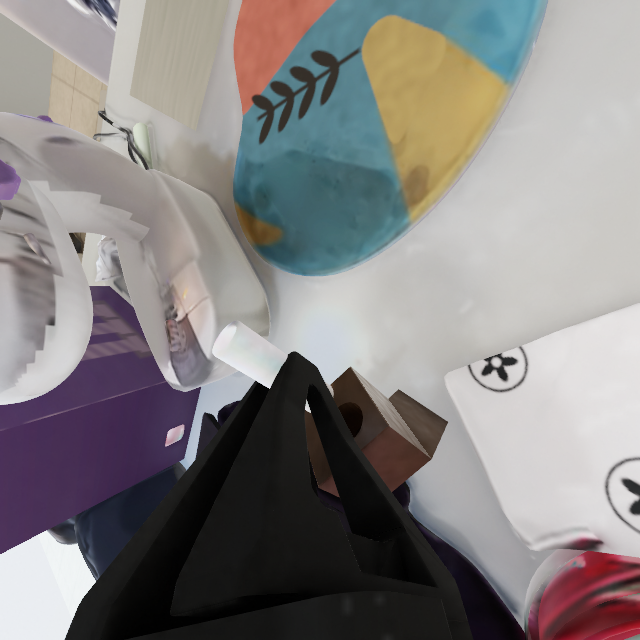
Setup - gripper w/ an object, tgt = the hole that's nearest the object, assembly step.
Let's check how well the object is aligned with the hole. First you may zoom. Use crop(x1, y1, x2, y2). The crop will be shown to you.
crop(170, 320, 360, 510)
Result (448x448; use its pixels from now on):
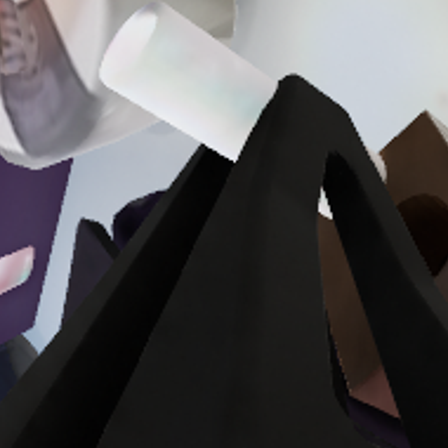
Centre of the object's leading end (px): (356, 186)
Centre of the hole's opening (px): (412, 241)
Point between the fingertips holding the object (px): (283, 112)
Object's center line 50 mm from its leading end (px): (131, 40)
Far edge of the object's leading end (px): (335, 172)
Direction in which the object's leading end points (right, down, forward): [0.64, 0.56, 0.53]
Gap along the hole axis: 18.1 mm
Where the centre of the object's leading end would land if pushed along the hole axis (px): (415, 228)
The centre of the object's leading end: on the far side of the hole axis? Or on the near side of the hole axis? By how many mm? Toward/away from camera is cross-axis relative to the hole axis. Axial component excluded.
Far side, 1.0 mm
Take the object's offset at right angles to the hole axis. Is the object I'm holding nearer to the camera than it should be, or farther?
It's farther than it should be.
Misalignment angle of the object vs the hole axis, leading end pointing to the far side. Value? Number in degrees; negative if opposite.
1
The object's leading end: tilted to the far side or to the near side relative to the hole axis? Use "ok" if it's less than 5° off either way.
ok
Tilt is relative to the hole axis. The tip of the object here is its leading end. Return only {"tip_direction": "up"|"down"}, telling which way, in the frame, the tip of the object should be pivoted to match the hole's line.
{"tip_direction": "down"}
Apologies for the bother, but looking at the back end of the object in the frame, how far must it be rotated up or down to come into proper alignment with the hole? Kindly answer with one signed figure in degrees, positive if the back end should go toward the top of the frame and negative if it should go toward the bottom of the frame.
+2°
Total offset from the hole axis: 2.5 mm
